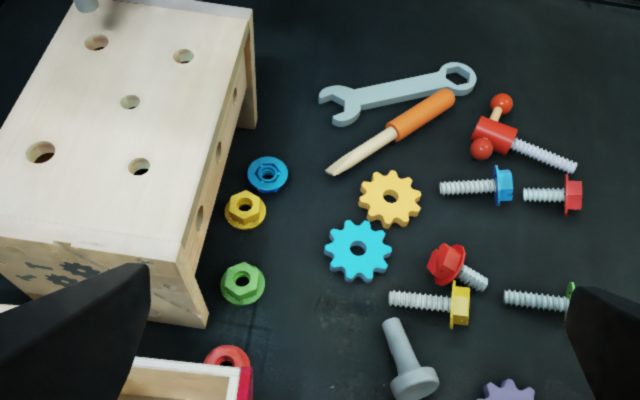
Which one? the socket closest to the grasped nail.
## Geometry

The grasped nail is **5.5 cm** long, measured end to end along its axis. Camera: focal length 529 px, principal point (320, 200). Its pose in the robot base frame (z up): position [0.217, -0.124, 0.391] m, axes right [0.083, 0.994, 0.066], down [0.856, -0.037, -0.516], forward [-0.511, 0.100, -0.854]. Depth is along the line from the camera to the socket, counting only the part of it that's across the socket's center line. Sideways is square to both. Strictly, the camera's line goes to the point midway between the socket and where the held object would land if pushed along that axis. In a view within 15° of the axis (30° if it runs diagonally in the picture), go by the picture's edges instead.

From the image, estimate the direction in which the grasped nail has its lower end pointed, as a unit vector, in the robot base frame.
[0.05, 0.06, -1.00]
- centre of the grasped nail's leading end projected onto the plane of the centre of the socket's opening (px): (100, 38)
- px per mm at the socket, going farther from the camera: 1.0
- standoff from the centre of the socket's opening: 27.2 mm
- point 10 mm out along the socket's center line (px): (92, 30)
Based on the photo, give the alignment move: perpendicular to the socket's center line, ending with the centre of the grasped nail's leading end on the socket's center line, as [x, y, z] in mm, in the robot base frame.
[3.2, -2.1, 0.0]
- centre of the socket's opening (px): (96, 42)
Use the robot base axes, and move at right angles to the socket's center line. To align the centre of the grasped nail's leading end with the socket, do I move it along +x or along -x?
+x
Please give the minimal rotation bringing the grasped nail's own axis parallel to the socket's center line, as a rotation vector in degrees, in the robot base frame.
[-3, 3, 0]
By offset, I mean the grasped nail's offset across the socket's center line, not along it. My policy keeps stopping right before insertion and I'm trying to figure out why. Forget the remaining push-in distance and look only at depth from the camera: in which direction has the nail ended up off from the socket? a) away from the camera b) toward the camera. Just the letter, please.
a
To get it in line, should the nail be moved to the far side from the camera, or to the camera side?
To the camera side, 2.3 mm.
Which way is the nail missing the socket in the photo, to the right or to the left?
It's missing it to the right.
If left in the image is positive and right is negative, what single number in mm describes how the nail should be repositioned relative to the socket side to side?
+3.1 mm
